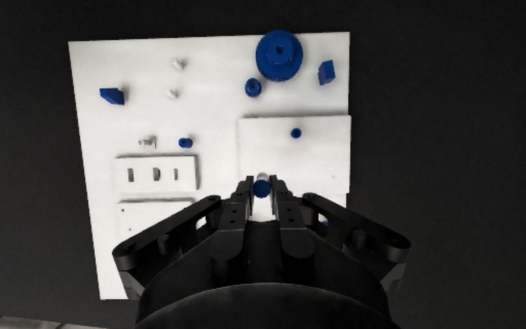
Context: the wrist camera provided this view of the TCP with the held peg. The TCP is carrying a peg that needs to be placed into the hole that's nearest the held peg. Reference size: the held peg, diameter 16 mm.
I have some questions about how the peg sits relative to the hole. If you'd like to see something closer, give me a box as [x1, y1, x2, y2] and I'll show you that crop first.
[200, 140, 310, 250]
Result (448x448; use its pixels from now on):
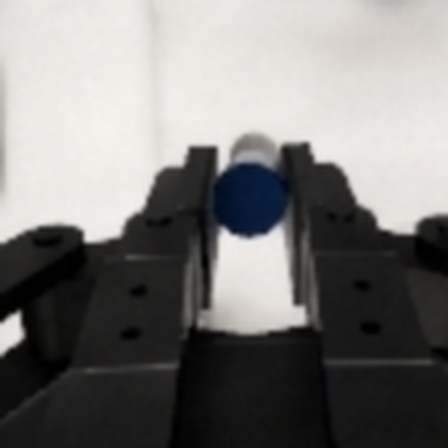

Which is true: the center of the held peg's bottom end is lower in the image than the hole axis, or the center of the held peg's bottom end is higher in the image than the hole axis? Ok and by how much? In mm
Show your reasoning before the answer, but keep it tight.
Leading end at (251,178), hole at (254,156)
Gap along the axis ≈ 35.3 mm
Pushed straight in, it lands at (253,156)
Its miss has a component of 0.1 px down in the image
Scale that way ≈ 2.93 px/mm
Offset = 0.1 / 2.93 = 0.0 mm
=> 0.0 mm

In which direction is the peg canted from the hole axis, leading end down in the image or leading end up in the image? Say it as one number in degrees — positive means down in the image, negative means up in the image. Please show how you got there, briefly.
Leading end at (251,178)
30 mm back along its center line: (250,190)
If it were straight, that would be at (249,204)
The difference has a component of 14.2 px up in the image
At about 4.12 px/mm, that's 14.2 / 4.12 = 3.4 mm
Its rear end leans asin(3.4 / 30) = 7° that way, so its leading end points down in the image
=> 7

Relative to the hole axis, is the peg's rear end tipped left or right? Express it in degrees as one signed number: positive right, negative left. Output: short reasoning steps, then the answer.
Leading end at (251,178)
30 mm back along its center line: (250,190)
If it were straight, that would be at (249,204)
The difference has a component of 0.7 px right
At about 4.19 px/mm, that's 0.7 / 4.19 = 0.2 mm
Its rear end leans asin(0.2 / 30) = 0° that way
=> 0
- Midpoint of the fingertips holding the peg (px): (250,193)
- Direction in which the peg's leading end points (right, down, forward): [0.01, 0.02, 1.00]
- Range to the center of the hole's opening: 22.4 cm
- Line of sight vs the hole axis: 10 degrees
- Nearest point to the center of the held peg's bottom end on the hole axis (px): (253,178)
